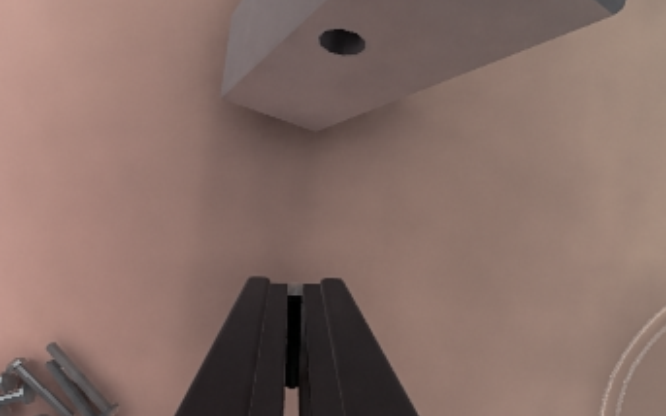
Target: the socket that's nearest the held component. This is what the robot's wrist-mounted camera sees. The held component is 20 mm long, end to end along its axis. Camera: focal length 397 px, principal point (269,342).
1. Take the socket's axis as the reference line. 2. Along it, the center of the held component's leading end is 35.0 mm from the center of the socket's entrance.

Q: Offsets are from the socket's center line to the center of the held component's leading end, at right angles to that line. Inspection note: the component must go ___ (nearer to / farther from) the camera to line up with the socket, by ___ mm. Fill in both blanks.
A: Nearer to, 4 mm

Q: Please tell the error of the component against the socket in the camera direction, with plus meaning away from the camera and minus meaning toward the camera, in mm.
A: +4 mm

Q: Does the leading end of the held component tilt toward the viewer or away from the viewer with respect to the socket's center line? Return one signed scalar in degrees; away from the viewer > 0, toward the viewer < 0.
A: -11.1

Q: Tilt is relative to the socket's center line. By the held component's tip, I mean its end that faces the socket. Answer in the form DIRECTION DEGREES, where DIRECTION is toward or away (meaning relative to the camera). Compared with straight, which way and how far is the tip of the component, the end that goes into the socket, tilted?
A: toward 11.1

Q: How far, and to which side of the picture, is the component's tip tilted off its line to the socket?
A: 9.0° to the left
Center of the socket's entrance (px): (342,42)
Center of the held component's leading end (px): (295,283)
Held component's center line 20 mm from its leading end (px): (291,385)
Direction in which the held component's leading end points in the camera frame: [0.01, -0.92, -0.39]
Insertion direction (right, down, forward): [0.18, -0.96, -0.22]
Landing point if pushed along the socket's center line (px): (339,57)
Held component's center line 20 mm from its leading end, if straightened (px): (274,391)
